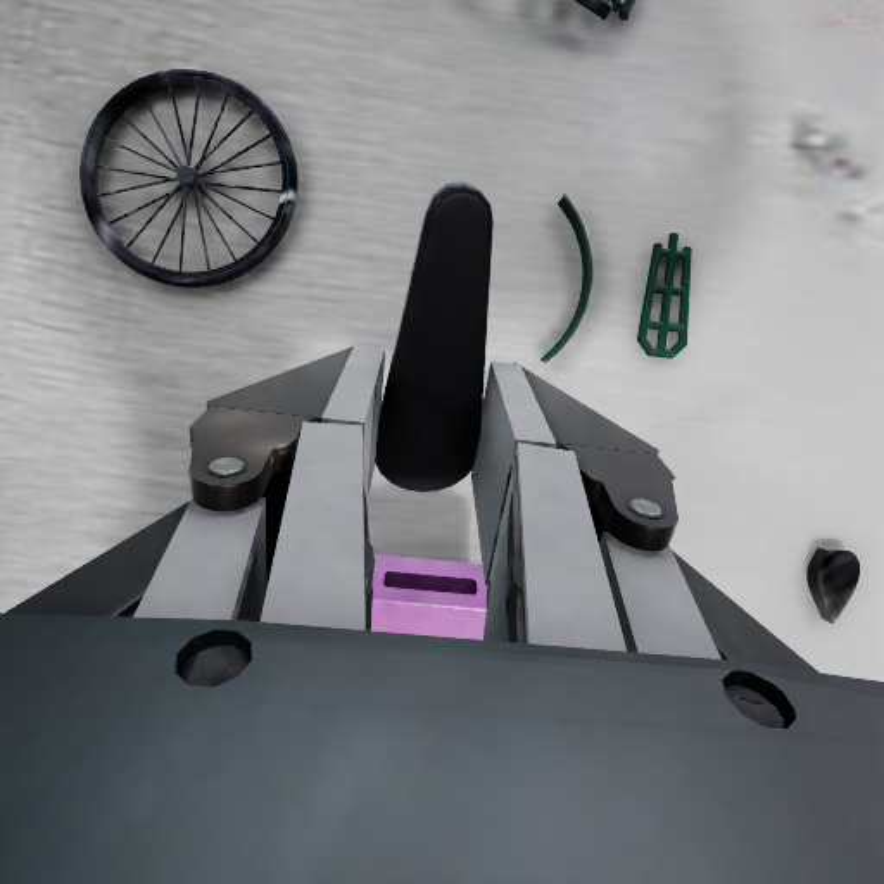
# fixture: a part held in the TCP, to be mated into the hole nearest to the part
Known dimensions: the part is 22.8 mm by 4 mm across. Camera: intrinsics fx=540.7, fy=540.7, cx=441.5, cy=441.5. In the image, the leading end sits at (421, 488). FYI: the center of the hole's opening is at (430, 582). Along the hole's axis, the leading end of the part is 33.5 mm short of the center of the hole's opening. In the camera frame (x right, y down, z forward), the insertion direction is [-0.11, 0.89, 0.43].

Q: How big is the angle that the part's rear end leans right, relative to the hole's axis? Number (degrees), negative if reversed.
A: +1
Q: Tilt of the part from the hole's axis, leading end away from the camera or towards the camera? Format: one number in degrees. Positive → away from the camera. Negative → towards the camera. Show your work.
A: If it were straight, the part would be seen about 59° from end-on
It's seen about 47° from end-on
Its rear end leans 59 - 47 = 12° towards the camera, so its leading end points away from the camera
=> +12
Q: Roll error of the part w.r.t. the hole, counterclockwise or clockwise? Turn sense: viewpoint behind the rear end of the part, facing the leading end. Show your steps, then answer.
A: Across its leading end, its midline runs from (397, 487) to (444, 489)
Matched to the hole, that would run from (398, 485) to (444, 490)
So it's rolled about 6° counterclockwise
=> Counterclockwise
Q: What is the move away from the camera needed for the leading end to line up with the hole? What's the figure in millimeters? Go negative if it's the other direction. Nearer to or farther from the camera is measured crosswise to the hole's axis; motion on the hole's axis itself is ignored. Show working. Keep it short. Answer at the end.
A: Leading end at (421, 488), hole at (430, 582)
Gap along the axis ≈ 33.5 mm
Pushed straight in, it lands at (408, 600)
Its miss has a component of 20.2 px towards the camera
Scale that way ≈ 2.61 px/mm
Offset = 20.2 / 2.61 = 7.7 mm
=> +7.7
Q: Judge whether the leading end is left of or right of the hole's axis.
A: Left
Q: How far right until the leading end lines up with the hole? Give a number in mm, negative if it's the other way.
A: +5.1
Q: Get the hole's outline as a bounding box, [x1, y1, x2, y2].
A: [382, 570, 477, 595]
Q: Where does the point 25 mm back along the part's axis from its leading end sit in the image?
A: (433, 397)
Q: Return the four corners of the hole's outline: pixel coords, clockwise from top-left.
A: (385, 570), (476, 579), (477, 595), (382, 586)
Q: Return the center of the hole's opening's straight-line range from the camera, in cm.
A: 15.0 cm
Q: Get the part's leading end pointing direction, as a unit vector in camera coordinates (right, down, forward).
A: [-0.12, 0.78, 0.61]
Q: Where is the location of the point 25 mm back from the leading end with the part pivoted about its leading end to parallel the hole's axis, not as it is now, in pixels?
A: (432, 385)
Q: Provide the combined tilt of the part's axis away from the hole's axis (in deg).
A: 12
